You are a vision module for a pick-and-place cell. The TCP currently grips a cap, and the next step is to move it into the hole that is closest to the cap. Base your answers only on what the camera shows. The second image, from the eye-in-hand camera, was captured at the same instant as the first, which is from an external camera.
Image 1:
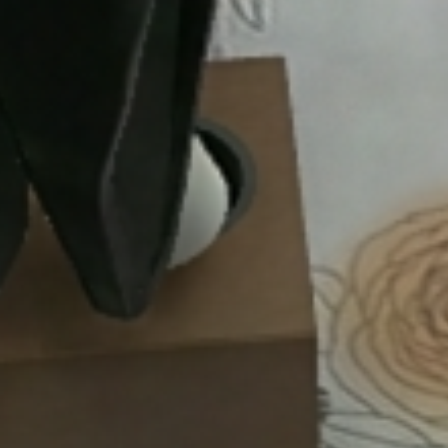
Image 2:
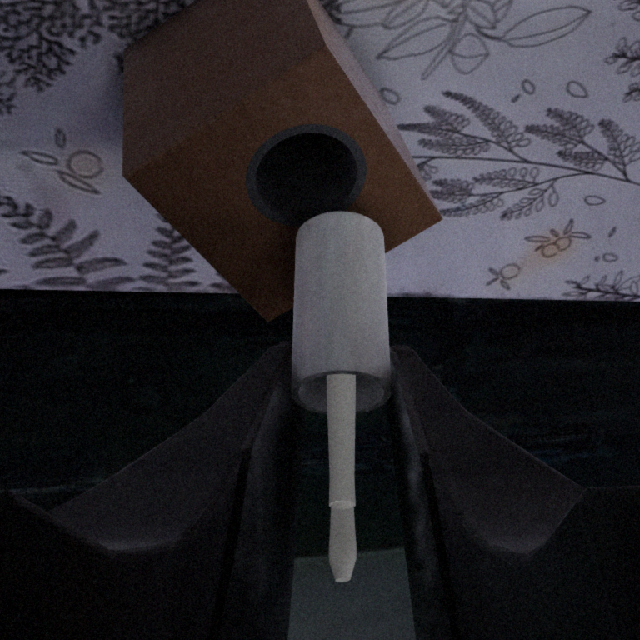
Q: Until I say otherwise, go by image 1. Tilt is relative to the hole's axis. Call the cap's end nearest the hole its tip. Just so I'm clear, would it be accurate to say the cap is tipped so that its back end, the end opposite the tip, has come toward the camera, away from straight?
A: Yes
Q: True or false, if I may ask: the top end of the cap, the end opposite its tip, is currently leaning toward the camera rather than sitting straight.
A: True
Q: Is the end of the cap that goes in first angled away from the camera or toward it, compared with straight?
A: away
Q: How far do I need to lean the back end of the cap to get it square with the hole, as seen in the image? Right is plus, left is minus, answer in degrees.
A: 17°
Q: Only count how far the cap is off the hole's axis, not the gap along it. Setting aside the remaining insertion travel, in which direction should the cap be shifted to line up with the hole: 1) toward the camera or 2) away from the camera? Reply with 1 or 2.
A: 2
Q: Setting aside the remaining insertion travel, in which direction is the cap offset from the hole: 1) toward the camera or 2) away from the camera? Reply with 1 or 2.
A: 1
